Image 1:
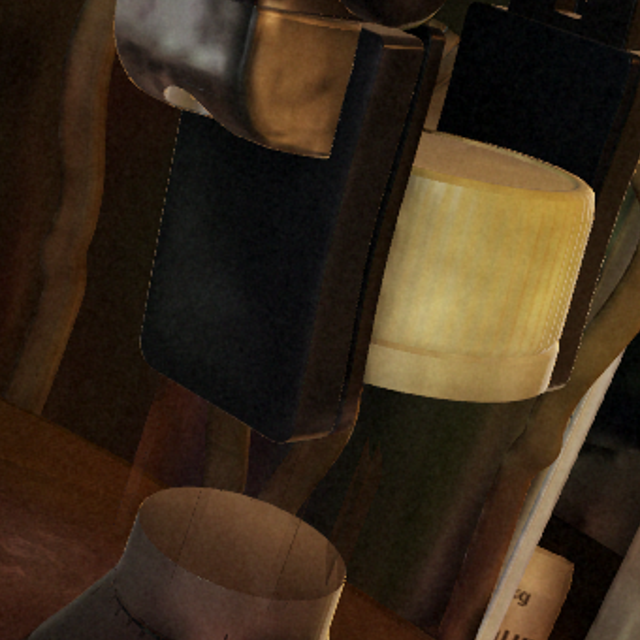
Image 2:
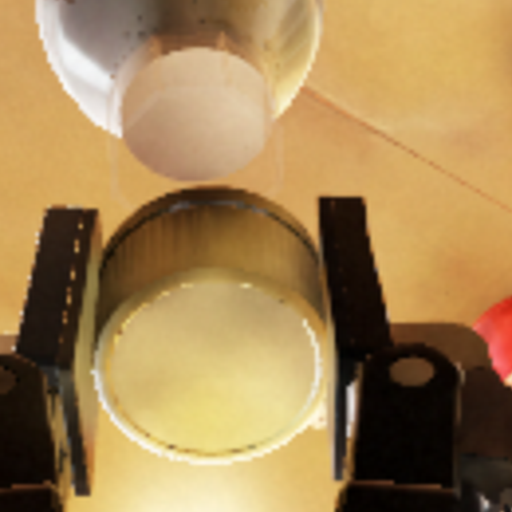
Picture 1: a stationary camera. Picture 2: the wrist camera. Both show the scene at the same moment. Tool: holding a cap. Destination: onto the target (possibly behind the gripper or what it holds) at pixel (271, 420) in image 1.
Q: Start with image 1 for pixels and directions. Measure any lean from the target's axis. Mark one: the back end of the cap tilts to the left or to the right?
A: left

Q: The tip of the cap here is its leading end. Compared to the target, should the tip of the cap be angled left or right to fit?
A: Left.

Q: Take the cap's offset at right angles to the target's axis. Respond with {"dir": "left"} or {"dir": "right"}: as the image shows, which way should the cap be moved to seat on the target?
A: {"dir": "left"}

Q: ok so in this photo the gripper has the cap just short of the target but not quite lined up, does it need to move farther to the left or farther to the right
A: farther to the left

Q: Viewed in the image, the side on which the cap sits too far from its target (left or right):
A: Right

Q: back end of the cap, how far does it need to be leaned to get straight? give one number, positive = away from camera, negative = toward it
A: -1.8°

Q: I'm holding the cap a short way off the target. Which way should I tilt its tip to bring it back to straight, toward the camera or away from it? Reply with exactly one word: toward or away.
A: away

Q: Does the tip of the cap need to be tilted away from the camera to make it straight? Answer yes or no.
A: yes

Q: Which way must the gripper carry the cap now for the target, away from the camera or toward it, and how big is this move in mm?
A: Away from the camera, 6.6 mm.
